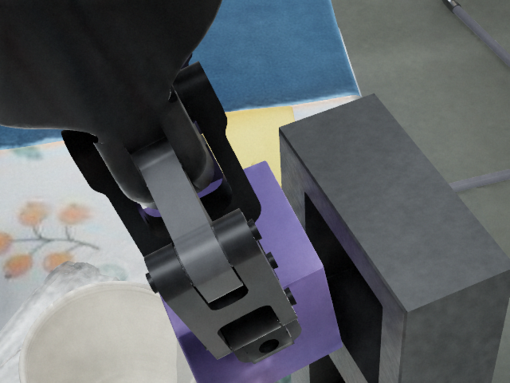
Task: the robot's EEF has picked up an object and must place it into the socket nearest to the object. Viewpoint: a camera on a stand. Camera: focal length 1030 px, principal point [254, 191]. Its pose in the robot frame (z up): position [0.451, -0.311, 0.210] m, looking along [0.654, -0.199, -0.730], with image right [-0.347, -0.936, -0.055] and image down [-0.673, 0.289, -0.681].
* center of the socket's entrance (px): [341, 294]
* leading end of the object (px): [305, 254]
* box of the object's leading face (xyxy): [266, 159, 343, 347]
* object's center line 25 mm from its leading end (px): [237, 283]
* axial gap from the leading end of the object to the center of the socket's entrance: 6.8 mm
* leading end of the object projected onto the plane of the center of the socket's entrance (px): [323, 247]
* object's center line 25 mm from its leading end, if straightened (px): [238, 280]
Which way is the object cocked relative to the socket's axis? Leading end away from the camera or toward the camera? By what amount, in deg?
toward, 9 degrees
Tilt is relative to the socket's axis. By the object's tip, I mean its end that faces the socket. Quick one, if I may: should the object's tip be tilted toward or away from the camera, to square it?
Away
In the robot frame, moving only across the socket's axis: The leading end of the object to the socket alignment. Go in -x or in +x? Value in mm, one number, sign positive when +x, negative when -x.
-13.3
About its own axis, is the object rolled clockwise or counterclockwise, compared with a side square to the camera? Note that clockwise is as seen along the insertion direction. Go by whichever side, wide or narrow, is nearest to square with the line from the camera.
counterclockwise
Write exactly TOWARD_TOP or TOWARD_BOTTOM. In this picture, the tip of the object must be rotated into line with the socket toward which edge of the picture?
TOWARD_BOTTOM
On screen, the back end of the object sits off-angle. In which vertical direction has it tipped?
Down
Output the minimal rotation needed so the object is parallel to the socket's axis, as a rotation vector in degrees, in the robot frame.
[8, 1, 4]
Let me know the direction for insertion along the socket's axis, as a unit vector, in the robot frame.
[0.07, -1.00, 0.00]
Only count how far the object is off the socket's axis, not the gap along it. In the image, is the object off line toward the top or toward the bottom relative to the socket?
Toward the top
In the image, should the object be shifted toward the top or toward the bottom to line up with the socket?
Toward the bottom
